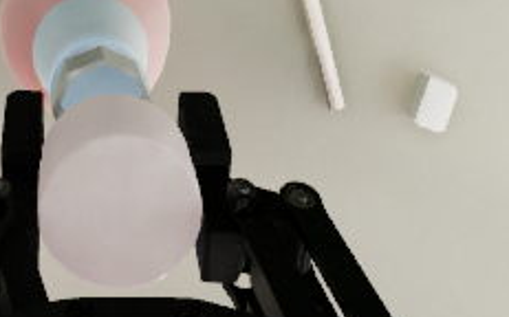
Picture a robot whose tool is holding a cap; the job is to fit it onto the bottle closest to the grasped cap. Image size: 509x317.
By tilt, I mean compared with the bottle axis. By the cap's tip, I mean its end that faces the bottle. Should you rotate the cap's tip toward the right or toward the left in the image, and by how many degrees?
Toward the left, 3°

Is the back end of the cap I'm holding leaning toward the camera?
No.

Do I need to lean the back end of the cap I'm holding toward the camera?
Yes.

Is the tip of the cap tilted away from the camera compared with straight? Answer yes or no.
no
